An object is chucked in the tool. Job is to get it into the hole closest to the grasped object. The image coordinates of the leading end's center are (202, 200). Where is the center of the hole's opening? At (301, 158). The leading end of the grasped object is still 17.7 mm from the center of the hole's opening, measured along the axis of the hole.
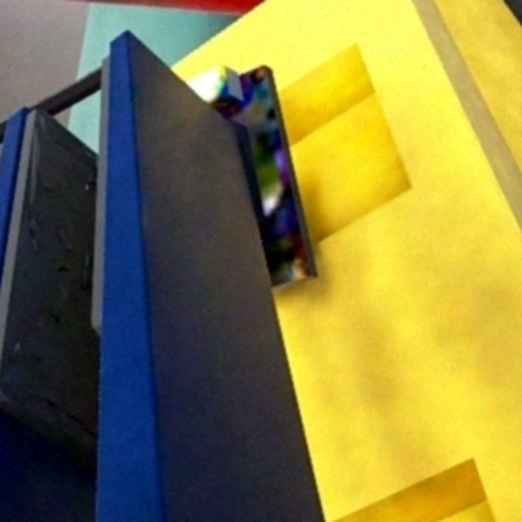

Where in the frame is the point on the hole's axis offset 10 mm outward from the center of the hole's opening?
(271, 134)
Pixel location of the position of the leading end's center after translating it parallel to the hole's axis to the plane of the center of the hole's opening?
(261, 239)
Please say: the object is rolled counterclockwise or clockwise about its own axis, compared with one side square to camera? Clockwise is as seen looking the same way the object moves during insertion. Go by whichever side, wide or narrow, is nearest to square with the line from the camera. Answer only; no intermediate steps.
counterclockwise
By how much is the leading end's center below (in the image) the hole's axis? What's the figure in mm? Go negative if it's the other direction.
17
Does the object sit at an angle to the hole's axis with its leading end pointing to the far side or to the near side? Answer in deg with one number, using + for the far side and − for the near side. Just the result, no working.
17
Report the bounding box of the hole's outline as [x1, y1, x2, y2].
[213, 40, 412, 288]
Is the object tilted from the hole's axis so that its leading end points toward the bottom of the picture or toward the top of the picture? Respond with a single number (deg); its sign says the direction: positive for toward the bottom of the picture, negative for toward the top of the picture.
-8
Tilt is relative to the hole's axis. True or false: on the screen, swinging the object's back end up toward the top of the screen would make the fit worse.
False
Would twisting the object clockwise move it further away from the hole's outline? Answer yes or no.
Yes
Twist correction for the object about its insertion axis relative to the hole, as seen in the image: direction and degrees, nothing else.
counterclockwise 11°
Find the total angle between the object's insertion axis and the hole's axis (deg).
18°
